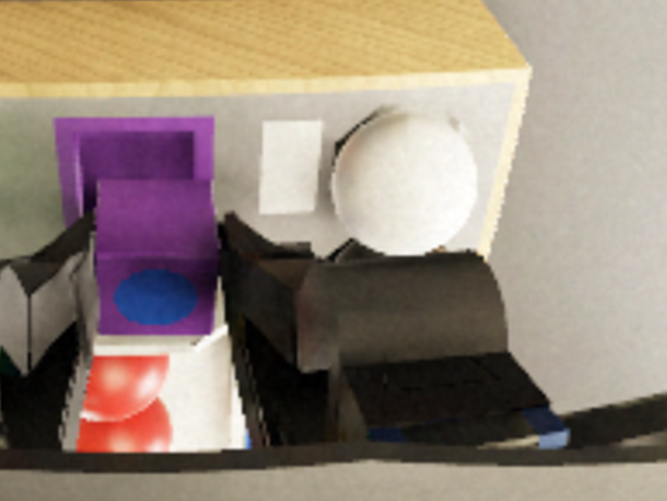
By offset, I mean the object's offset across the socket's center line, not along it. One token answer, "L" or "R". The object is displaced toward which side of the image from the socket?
R

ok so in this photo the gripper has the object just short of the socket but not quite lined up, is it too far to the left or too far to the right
too far to the right

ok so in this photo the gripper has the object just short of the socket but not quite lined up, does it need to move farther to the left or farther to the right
farther to the left

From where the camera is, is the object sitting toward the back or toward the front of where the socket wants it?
back

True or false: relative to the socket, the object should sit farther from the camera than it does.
False

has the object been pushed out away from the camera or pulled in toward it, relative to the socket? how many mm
pushed out away from the camera, 3 mm
